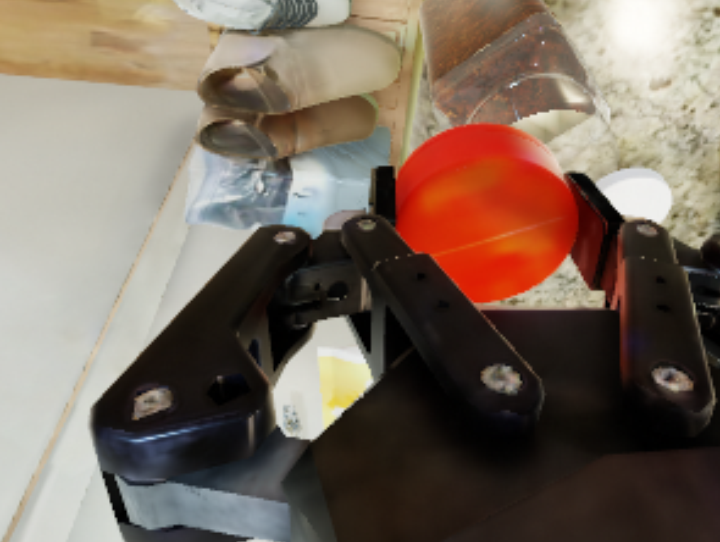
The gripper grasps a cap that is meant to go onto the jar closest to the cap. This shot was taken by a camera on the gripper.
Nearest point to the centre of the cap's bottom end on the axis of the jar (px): [552, 189]
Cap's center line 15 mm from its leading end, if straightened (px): [484, 229]
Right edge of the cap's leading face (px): [560, 170]
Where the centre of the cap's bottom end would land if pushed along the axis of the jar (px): [473, 180]

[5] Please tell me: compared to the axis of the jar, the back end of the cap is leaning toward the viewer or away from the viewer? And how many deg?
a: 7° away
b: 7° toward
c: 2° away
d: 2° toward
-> b

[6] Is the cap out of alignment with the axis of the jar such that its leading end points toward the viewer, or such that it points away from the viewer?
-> Away
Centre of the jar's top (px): [546, 172]
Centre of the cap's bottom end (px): [476, 197]
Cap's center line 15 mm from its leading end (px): [483, 225]
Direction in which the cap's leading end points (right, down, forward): [-0.05, -0.54, 0.84]
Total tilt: 7°
